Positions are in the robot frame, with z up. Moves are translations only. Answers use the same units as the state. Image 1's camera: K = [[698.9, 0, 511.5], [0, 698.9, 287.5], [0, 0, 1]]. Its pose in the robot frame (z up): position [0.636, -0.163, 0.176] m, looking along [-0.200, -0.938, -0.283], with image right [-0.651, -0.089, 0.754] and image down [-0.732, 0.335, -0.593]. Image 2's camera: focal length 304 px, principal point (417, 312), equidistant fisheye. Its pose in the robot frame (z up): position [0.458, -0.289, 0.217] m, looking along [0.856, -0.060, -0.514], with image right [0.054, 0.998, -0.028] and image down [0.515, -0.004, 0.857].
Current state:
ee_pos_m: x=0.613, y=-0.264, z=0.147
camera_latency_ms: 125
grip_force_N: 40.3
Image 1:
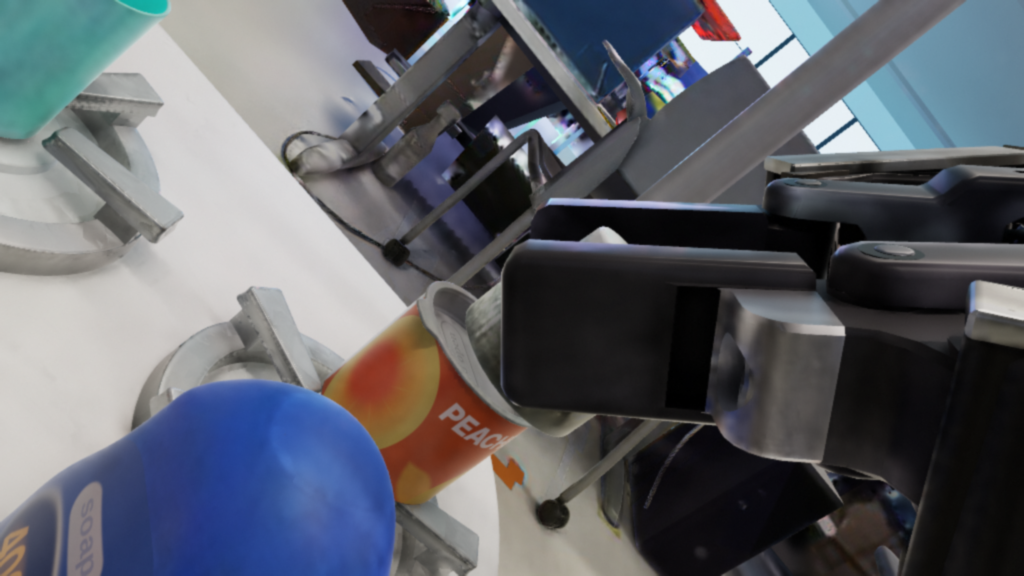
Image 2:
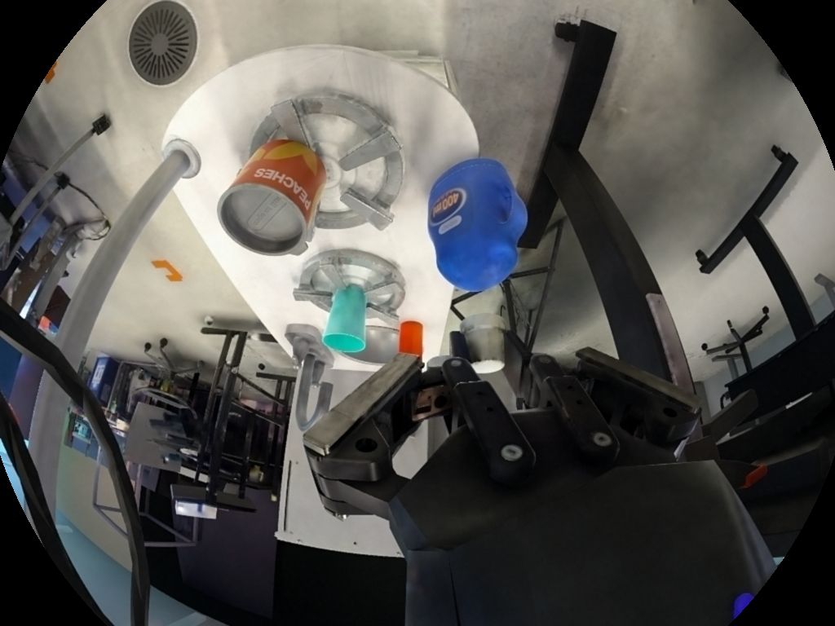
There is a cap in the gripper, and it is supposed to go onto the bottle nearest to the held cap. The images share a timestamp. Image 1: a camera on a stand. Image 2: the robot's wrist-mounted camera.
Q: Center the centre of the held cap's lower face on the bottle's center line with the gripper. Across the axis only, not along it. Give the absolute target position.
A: x=0.618, y=-0.260, z=0.147
